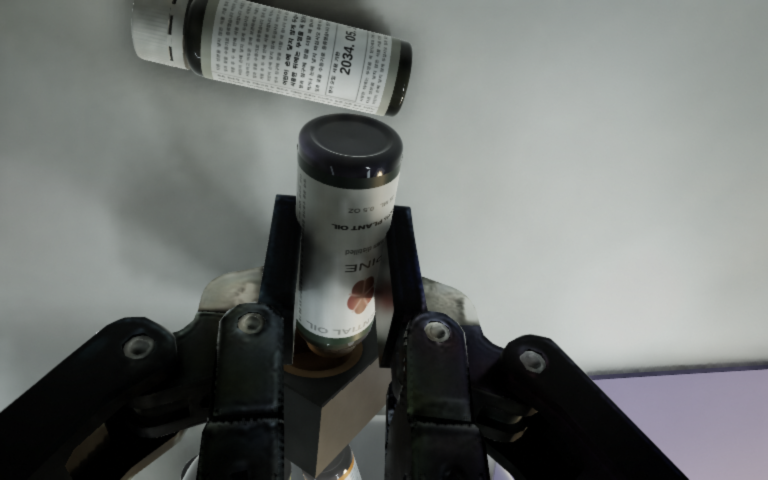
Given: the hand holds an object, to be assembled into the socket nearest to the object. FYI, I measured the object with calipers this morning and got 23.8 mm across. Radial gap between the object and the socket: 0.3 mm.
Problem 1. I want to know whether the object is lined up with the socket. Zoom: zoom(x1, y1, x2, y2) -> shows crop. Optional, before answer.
zoom(130, 40, 520, 430)
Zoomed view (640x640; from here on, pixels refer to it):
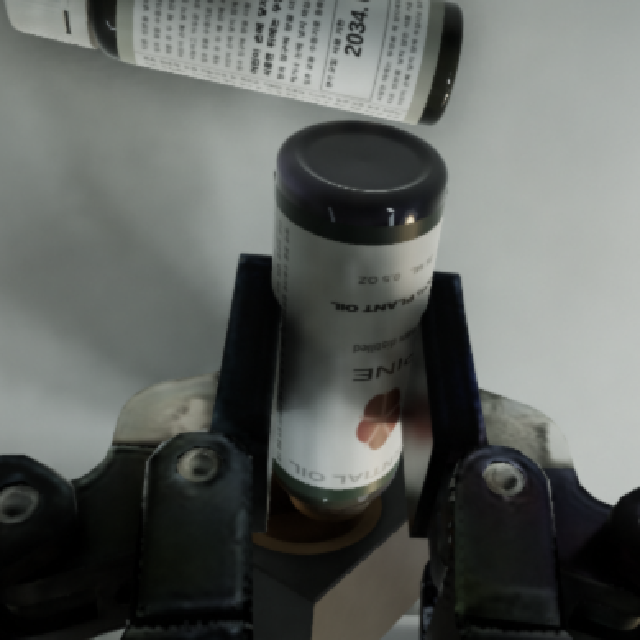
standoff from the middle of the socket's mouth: 3.5 mm
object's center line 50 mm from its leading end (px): [352, 274]
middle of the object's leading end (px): [330, 487]
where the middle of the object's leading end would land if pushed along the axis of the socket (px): [329, 502]
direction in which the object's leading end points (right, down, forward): [-0.13, 0.76, 0.63]
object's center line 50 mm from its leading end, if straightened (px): [354, 237]

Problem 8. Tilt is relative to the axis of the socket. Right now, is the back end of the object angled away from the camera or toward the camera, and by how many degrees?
Toward the camera, 14 degrees

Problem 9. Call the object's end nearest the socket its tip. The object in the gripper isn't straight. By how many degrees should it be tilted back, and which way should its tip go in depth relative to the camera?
14°, tip toward the camera
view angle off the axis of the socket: 52 degrees

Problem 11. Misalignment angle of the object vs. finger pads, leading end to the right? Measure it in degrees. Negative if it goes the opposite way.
1
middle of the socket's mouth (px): [303, 500]

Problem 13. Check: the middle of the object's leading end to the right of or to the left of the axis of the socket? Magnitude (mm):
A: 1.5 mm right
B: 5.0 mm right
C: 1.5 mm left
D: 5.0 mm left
B

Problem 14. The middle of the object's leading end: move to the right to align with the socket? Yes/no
no
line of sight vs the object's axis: 39 degrees
